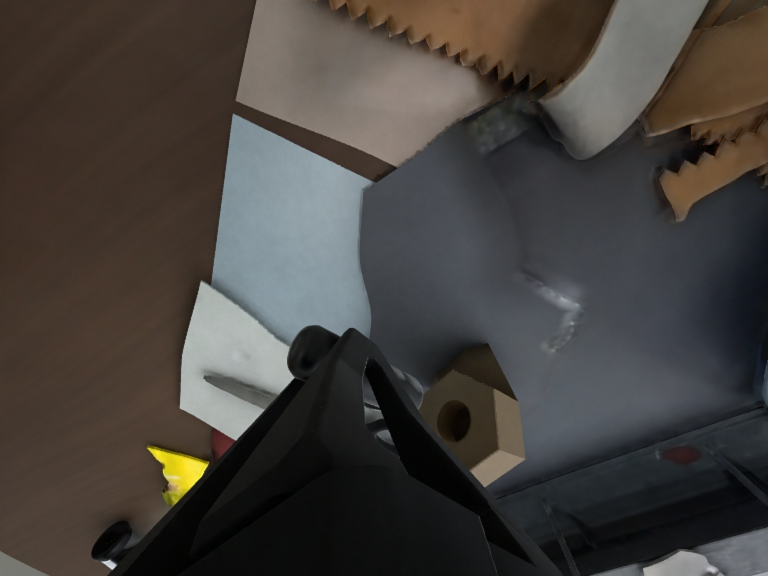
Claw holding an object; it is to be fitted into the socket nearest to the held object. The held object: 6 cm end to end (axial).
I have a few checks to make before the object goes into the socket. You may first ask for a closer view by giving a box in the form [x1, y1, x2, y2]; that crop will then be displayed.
[310, 350, 500, 540]
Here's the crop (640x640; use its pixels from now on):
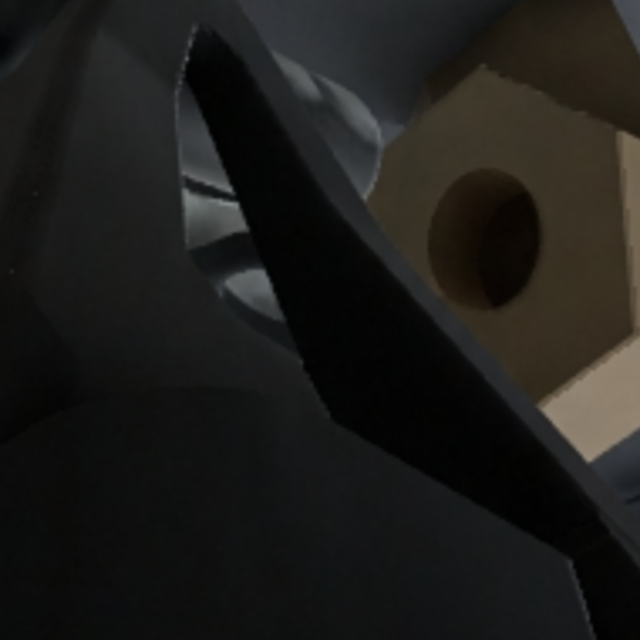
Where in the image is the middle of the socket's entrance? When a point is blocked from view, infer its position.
(481, 237)
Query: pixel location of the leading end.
(340, 162)
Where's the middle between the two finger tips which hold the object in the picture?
(114, 13)
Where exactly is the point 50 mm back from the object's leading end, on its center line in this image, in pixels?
(42, 31)
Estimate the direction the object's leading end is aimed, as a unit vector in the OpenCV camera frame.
[0.64, 0.47, 0.61]
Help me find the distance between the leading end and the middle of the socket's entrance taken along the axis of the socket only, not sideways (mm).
30.3 mm
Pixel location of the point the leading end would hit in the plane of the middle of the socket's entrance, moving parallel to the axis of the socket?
(476, 217)
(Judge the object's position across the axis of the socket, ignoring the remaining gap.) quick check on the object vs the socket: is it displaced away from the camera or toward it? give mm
away from the camera, 1.8 mm
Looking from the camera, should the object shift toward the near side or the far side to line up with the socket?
Near side
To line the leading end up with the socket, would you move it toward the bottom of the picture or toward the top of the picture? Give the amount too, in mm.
Down, 2.2 mm
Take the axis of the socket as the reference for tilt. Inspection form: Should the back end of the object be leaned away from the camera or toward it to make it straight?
The back end should be leaned 4° away from the camera.
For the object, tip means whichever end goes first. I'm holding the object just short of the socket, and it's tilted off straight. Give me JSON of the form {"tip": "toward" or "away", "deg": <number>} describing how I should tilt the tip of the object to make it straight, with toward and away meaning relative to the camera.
{"tip": "toward", "deg": 4}
